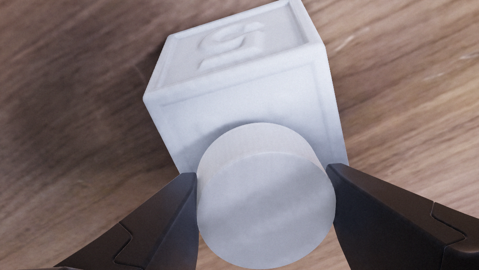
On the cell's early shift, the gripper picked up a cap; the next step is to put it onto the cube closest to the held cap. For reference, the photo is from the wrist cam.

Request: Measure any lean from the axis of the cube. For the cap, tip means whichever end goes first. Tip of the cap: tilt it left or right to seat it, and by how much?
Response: Right by 6°
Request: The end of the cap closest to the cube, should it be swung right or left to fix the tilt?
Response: It should be swung right.
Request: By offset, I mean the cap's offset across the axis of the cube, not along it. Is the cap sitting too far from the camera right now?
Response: Yes
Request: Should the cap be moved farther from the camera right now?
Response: No
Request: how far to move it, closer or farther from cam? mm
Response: closer, 5.8 mm
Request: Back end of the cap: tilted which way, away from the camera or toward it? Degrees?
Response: Toward the camera, 9°
